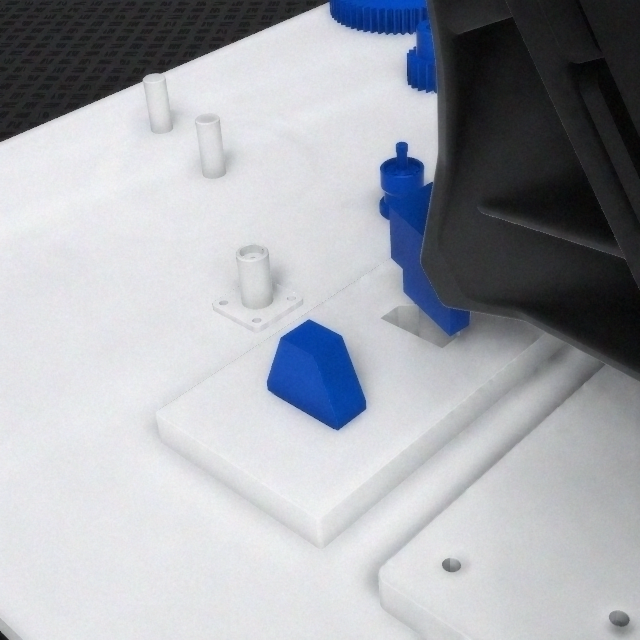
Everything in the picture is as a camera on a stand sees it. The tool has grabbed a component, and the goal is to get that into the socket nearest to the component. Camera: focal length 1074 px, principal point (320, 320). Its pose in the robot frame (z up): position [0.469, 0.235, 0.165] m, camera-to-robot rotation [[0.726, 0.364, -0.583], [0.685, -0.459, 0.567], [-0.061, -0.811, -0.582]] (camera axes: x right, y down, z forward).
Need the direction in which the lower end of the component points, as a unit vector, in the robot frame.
[-0.15, 0.19, -0.97]

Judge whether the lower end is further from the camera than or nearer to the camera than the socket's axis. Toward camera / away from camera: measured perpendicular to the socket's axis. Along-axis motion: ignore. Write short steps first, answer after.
Lower end at (440, 304), socket at (424, 322)
Gap along the axis ≈ 9.3 mm
Pushed straight in, it lands at (440, 337)
Its miss has a component of 15.3 px nearer to the camera
Scale that way ≈ 2.54 px/mm
Offset = 15.3 / 2.54 = 6.0 mm
Answer: nearer

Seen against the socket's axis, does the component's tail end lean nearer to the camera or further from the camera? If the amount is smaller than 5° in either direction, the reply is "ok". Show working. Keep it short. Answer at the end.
If it were straight, the component would be seen about 55° from end-on
It's seen about 41° from end-on
Its tail end leans 55 - 41 = 14° nearer to the camera, so its lower end points further from the camera
Answer: nearer

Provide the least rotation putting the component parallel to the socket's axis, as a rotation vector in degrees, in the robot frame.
[-11, -9, 0]

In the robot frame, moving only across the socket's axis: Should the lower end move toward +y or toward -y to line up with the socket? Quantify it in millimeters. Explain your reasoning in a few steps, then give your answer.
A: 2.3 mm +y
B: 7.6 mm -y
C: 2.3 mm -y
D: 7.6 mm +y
Move to the right ≈ -3.8 mm, along [0.78, 0.62, 0.00]
Move further from the camera ≈ 6.0 mm, along [-0.62, 0.78, 0.00]
y: -3.8 × 0.62 + 6.0 × 0.78 = 2.3 mm
Answer: A

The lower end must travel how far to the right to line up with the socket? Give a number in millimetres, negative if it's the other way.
-3.8

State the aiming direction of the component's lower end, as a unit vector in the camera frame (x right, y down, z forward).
[0.08, 0.64, 0.76]

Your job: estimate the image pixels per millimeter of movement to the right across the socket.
4.3

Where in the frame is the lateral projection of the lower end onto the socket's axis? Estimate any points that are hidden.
(424, 289)
